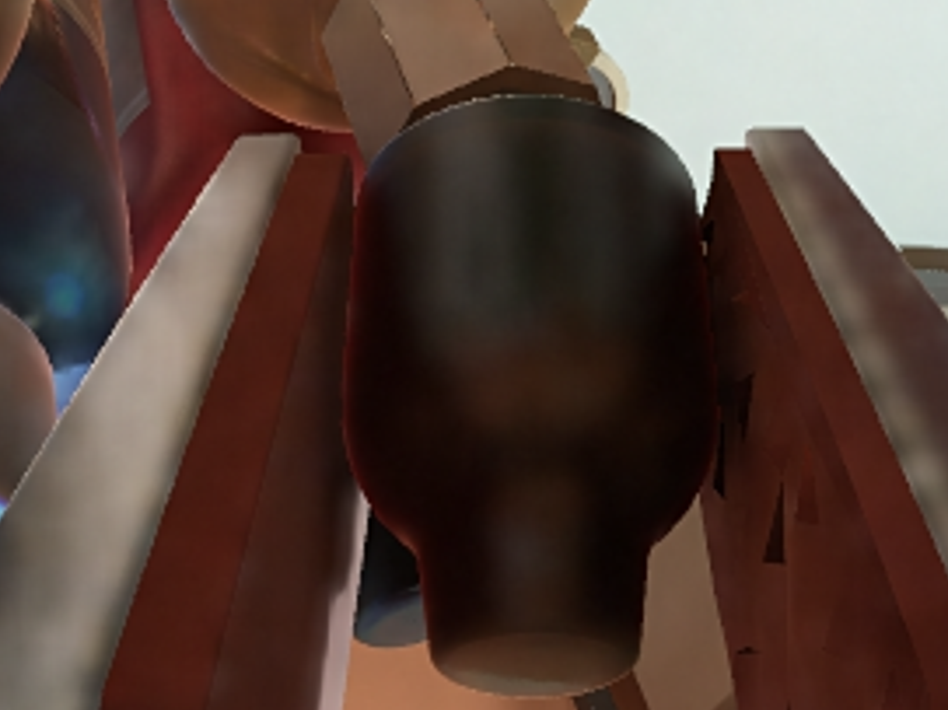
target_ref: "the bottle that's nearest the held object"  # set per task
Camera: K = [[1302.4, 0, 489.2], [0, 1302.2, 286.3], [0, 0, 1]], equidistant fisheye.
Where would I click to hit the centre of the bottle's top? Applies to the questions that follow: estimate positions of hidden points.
x=496, y=166
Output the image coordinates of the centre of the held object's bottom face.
x=526, y=212
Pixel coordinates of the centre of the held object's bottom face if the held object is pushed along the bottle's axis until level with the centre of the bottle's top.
x=507, y=170
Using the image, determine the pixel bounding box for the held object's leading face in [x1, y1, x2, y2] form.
[357, 89, 696, 313]
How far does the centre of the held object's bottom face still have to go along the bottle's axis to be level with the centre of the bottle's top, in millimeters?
3.6 mm
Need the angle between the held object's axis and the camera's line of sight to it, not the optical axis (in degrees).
49 degrees
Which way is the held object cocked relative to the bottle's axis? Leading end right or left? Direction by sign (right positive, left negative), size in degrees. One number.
18
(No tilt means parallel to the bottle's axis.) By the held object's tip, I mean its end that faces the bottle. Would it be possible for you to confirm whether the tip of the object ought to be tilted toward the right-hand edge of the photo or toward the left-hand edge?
It ought to be tilted toward the left-hand edge.
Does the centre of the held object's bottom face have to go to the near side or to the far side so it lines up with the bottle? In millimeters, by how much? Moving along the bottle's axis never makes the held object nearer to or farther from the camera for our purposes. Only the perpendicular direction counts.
near side, 0.7 mm
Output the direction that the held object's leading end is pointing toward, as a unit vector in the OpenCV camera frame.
[0.01, -0.79, 0.61]
